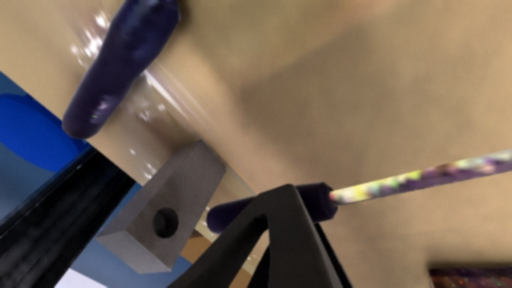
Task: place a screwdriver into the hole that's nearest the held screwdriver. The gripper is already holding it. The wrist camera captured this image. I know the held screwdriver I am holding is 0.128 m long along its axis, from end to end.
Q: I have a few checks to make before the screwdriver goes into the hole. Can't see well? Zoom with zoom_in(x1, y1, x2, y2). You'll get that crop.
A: zoom_in(130, 158, 260, 288)
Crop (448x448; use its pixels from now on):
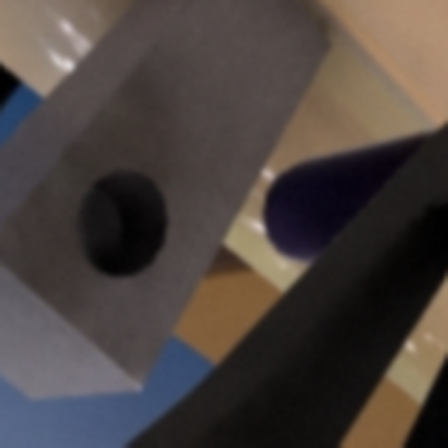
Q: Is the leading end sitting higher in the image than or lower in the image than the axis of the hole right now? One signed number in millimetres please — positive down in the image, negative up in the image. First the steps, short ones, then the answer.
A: Leading end at (292, 214), hole at (124, 222)
Gap along the axis ≈ 30.6 mm
Pushed straight in, it lands at (144, 247)
Its miss has a component of 29.0 px down in the image
Scale that way ≈ 6.93 px/mm
Offset = 29.0 / 6.93 = 4.2 mm
=> +4.2
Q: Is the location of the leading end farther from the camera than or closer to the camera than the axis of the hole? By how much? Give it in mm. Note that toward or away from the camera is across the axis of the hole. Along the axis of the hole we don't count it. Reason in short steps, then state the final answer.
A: Leading end at (292, 214), hole at (124, 222)
Gap along the axis ≈ 30.6 mm
Pushed straight in, it lands at (144, 247)
Its miss has a component of 16.7 px farther from the camera
Scale that way ≈ 5.85 px/mm
Offset = 16.7 / 5.85 = 2.9 mm
=> 2.9 mm farther
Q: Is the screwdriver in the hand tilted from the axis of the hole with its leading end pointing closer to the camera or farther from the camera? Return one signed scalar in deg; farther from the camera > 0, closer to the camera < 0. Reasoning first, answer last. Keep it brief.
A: Leading end at (292, 214)
10 mm back along its center line: (345, 203)
If it were straight, that would be at (350, 202)
The difference has a component of 4.6 px closer to the camera
At about 5.13 px/mm, that's 4.6 / 5.13 = 0.9 mm
Its rear end leans asin(0.9 / 10) = 5° that way, so its leading end points farther from the camera
=> +5
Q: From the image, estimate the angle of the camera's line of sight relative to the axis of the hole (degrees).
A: 36
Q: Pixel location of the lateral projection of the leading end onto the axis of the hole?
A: (272, 185)
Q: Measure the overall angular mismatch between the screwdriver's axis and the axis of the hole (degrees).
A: 5
